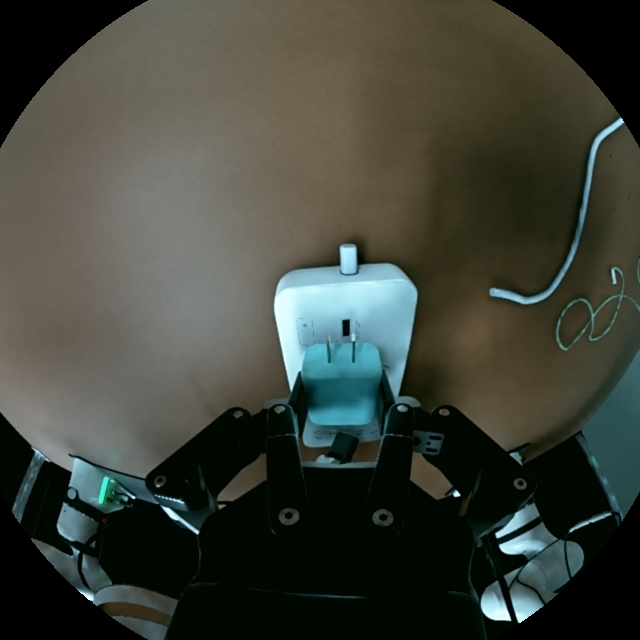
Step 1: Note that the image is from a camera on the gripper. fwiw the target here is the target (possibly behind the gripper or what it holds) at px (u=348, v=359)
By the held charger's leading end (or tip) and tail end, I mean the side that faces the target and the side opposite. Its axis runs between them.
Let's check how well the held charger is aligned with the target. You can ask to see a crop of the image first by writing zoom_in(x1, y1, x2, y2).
zoom_in(190, 180, 490, 480)
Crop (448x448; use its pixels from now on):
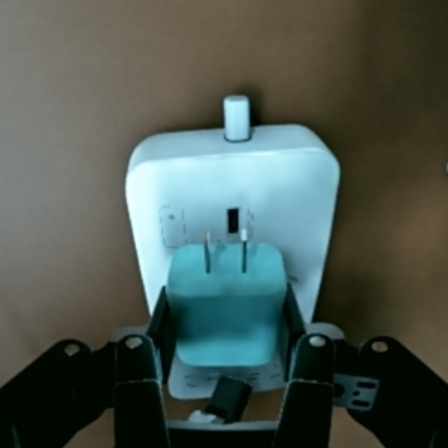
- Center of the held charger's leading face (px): [226, 281]
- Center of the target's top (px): [237, 267]
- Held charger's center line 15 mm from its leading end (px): [226, 308]
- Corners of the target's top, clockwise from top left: [120, 167], [344, 149], [310, 330], [158, 347]
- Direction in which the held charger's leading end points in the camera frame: [0.06, -0.55, 0.83]
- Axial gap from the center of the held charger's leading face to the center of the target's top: 11.9 mm
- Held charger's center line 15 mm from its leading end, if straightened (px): [231, 307]
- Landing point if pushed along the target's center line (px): [223, 263]

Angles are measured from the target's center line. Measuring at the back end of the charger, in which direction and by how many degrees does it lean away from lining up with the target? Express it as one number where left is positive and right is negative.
+7°

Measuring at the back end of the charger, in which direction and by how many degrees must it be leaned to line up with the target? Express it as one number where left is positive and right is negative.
-7°

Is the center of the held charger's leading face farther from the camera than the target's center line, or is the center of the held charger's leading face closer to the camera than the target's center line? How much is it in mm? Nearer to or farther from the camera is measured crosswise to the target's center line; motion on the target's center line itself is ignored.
4.6 mm closer

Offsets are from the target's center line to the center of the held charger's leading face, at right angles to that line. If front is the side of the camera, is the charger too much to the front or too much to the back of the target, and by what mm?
Too much to the front, 4.6 mm.

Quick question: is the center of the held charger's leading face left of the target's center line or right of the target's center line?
Left

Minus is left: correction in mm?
5.8 mm
